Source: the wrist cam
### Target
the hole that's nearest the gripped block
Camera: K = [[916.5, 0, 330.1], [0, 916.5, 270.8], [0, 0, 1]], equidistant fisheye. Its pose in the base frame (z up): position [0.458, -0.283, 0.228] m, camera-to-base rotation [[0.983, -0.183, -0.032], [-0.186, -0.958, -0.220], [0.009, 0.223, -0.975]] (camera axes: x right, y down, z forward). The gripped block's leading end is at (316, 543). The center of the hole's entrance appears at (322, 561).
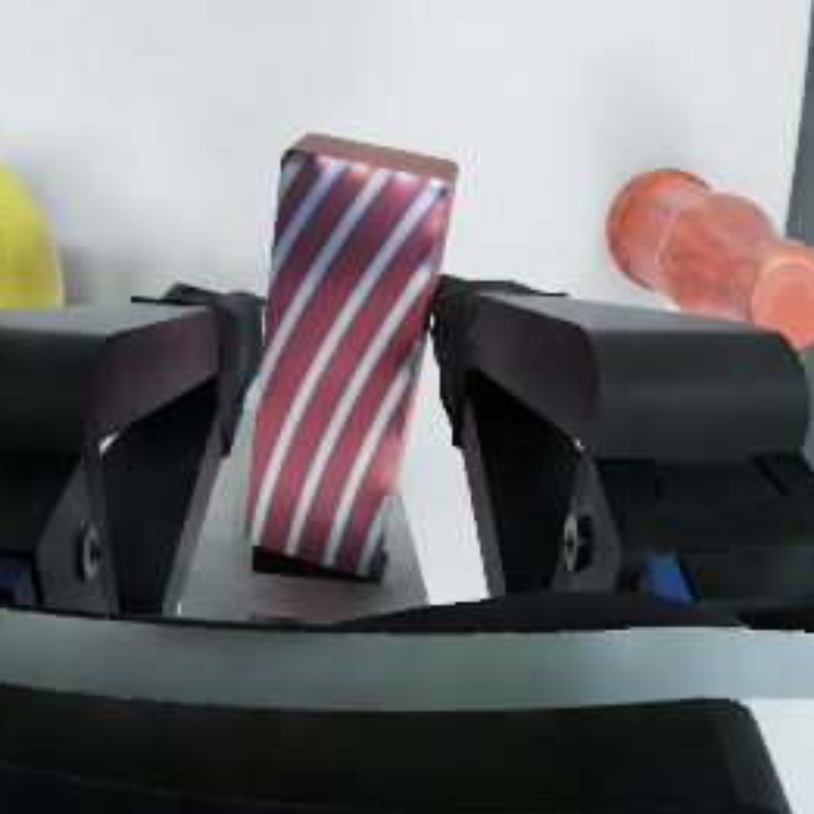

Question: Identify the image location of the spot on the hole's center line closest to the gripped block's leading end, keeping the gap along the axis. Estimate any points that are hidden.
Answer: (324, 551)
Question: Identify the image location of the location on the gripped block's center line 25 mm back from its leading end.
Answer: (332, 436)
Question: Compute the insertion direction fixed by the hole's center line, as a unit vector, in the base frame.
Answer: [-0.31, -0.95, 0.00]
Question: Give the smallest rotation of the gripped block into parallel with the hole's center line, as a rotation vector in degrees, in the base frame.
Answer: [-12, 4, -1]
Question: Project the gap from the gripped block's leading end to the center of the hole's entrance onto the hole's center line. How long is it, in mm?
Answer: 2.3 mm
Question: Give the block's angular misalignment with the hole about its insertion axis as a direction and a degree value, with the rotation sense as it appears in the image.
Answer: clockwise 17.0 deg
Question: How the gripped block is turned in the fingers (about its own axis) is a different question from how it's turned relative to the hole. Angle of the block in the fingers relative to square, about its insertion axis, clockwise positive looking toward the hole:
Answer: +13.8°
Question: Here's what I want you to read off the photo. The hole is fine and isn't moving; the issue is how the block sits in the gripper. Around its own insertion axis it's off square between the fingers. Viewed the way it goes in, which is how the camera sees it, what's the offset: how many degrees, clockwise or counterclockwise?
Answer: 13.8 degrees clockwise
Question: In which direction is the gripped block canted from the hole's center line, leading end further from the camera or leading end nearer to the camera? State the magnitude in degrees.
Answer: 12.2° further
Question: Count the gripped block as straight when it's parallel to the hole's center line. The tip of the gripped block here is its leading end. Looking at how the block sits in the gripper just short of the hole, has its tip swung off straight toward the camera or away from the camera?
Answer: Its tip has swung 12.2° away from the camera.
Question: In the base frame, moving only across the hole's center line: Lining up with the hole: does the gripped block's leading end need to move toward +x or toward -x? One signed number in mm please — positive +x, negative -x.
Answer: 1.4
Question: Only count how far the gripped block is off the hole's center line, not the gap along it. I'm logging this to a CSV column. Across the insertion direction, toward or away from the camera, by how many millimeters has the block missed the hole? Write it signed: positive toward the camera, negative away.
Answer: -2.6
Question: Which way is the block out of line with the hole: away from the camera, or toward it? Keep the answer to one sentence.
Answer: It is out of line away from the camera.
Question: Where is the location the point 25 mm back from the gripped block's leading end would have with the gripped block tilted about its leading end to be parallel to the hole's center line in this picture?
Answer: (333, 422)
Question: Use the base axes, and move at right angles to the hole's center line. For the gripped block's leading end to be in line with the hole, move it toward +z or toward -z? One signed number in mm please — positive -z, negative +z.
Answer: -2.8
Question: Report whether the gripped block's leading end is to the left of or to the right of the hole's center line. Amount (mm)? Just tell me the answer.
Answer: 1.7 mm left
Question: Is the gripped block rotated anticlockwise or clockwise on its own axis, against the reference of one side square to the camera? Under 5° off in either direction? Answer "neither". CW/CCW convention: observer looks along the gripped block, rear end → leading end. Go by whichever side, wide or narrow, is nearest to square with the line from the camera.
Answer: clockwise
